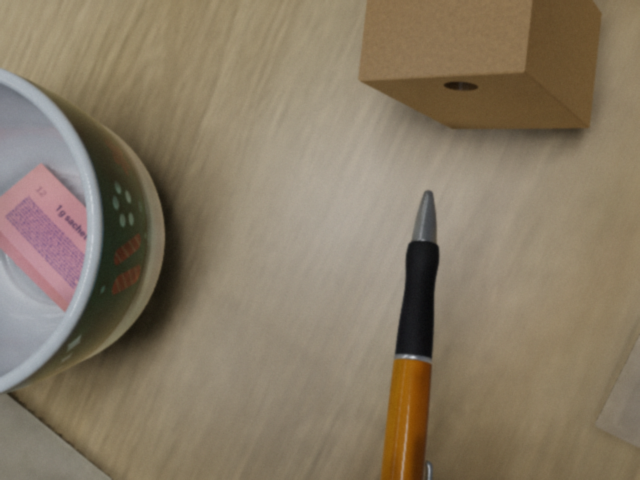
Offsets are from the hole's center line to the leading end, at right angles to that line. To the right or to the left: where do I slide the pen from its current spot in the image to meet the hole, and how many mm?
To the right, 6.4 mm
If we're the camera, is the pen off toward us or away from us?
toward us
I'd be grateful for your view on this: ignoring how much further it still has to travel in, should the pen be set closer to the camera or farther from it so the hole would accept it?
farther
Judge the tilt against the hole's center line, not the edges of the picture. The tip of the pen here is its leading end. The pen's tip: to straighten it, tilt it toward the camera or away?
Toward, by 15°.
